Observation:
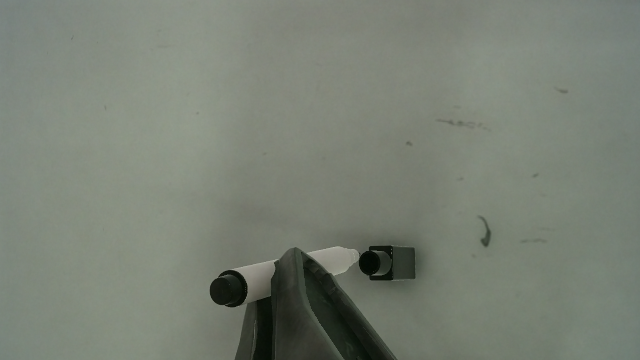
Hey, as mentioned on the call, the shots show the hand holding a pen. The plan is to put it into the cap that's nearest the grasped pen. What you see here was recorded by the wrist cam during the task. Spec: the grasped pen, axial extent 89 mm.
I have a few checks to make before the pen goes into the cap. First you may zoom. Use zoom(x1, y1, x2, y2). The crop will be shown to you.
zoom(310, 210, 410, 310)
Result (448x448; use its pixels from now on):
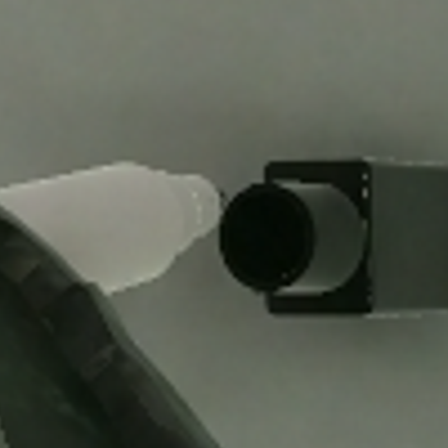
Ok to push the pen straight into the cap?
Not yet. Swing the pen's tail end 6 degrees up in the image and 5 degrees away from the camera, pivoting on its leading end. Shift the pen 3.1 mm down in the image. Then push it straight in.
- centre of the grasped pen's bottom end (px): (217, 198)
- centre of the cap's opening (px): (265, 237)
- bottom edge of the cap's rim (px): (265, 281)
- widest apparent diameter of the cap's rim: 89 px
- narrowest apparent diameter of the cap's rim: 79 px
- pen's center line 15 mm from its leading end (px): (145, 218)
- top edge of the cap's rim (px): (266, 192)
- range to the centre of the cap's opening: 23.9 cm
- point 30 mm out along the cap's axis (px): (90, 235)
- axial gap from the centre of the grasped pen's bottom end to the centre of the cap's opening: 8.8 mm
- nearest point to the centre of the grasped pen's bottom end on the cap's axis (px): (218, 236)
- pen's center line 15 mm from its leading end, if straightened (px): (129, 195)
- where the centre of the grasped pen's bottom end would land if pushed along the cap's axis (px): (264, 200)
